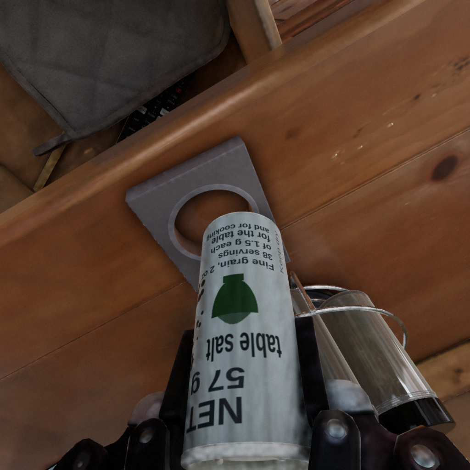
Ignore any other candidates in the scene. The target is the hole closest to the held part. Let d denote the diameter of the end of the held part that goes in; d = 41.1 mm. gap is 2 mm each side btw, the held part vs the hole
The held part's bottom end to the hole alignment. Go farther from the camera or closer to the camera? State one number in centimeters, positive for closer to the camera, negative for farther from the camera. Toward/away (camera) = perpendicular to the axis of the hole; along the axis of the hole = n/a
0.46

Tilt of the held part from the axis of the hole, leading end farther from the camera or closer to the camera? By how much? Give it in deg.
5° closer

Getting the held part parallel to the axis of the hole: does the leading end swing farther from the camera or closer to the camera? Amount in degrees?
5° farther

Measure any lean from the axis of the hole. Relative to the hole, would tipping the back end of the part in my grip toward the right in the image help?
Yes
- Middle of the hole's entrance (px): (215, 226)
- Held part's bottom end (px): (241, 239)
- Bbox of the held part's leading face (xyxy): [203, 210, 280, 263]
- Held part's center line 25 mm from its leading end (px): (243, 278)
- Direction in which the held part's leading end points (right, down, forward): [0.00, -0.71, 0.70]
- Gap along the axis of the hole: 1.33 cm
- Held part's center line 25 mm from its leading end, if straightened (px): (255, 271)
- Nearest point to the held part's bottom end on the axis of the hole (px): (219, 240)
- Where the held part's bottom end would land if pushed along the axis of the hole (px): (236, 225)
